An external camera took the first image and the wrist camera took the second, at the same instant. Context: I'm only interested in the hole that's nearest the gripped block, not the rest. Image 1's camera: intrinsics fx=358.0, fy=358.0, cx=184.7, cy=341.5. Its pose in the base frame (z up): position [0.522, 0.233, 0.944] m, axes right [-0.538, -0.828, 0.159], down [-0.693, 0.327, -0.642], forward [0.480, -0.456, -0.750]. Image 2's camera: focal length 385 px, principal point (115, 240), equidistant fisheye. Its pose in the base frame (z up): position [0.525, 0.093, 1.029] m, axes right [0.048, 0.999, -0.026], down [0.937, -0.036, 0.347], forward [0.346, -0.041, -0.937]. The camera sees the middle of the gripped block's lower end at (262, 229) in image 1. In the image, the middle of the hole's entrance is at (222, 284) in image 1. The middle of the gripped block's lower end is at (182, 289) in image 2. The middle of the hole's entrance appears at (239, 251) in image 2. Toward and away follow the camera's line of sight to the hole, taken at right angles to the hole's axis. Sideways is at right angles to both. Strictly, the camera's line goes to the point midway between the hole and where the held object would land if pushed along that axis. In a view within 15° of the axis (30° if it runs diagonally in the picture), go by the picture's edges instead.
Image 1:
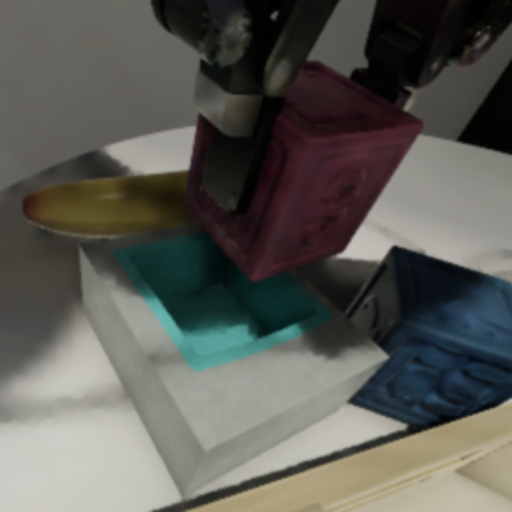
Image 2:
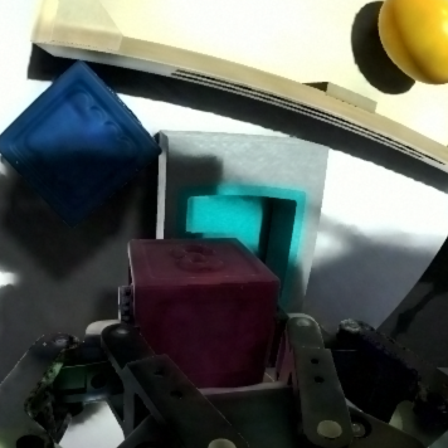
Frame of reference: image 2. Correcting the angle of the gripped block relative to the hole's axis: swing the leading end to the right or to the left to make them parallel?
right

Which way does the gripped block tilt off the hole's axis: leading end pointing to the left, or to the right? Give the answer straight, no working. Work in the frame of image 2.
left

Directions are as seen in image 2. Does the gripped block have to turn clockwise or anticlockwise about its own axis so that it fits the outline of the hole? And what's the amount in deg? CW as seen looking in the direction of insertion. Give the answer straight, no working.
clockwise, 1 deg

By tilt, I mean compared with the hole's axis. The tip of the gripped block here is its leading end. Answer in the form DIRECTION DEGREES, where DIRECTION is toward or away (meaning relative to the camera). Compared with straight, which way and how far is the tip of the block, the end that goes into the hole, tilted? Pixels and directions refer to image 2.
away 2

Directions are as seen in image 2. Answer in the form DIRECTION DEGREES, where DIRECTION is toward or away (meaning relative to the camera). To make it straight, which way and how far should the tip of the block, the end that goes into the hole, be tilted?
toward 2

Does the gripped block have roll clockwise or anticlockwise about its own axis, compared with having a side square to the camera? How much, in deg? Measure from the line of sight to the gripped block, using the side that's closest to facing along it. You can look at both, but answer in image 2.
clockwise, 23 deg

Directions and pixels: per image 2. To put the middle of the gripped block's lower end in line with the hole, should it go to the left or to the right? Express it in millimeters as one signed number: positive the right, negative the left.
34

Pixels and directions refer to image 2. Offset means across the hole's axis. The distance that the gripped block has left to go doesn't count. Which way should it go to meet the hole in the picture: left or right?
Right
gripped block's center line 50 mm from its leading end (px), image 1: (311, 103)
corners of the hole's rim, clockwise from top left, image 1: (127, 255), (237, 232), (321, 315), (201, 360)
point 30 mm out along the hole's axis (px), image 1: (243, 217)
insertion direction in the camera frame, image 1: [-0.16, 0.64, 0.75]
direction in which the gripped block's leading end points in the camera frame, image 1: [-0.16, 0.59, 0.79]
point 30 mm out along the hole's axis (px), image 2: (256, 277)
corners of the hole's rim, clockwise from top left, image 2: (187, 193), (297, 197), (280, 301), (180, 303)
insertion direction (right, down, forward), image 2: [0.03, -0.35, 0.94]
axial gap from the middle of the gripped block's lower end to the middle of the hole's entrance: 10 mm
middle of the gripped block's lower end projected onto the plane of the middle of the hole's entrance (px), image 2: (179, 280)
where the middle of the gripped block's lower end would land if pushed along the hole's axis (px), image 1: (255, 248)
